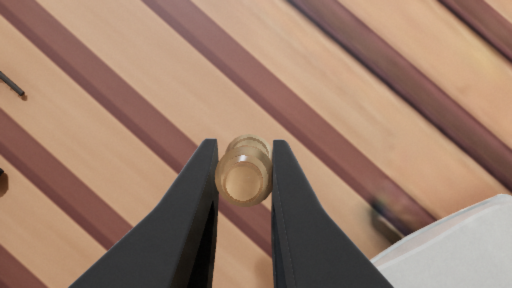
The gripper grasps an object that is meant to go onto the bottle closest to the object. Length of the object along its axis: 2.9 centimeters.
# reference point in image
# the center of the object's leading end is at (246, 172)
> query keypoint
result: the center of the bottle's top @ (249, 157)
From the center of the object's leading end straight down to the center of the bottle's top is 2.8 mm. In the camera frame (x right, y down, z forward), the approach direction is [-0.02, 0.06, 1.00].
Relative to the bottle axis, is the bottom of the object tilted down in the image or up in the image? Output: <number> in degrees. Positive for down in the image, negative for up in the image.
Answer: -5
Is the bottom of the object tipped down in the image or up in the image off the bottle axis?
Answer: up
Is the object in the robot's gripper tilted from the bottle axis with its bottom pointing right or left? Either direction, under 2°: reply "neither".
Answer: neither
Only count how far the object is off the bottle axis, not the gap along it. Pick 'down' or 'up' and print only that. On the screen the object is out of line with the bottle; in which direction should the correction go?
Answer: up
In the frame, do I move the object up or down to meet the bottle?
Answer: up
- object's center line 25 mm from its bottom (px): (243, 181)
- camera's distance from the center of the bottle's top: 13.1 cm
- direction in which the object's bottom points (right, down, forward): [0.01, -0.02, 1.00]
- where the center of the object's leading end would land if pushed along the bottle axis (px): (246, 172)
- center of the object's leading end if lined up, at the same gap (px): (249, 156)
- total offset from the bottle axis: 4 mm
